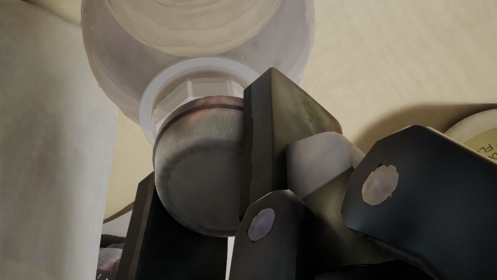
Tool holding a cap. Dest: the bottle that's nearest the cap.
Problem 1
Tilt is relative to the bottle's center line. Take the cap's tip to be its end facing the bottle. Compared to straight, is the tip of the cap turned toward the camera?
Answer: No
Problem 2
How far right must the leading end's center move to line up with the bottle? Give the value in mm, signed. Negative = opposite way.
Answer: -2.6
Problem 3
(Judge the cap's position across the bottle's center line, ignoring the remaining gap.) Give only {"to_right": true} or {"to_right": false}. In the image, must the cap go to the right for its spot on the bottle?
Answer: {"to_right": false}
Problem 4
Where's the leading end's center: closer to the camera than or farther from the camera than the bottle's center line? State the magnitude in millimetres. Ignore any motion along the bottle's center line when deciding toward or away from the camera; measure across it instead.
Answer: farther, 0.3 mm
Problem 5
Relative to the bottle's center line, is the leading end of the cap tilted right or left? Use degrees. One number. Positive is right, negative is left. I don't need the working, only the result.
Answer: 8
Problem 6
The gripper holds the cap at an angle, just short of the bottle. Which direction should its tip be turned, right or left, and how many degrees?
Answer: Left, 8 degrees
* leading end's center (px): (224, 156)
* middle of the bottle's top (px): (210, 140)
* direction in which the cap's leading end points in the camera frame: [0.03, -0.58, 0.81]
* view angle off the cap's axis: 38°
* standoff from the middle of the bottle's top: 5.5 mm
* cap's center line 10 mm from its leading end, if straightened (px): (228, 189)
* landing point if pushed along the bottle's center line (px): (222, 140)
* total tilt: 9°
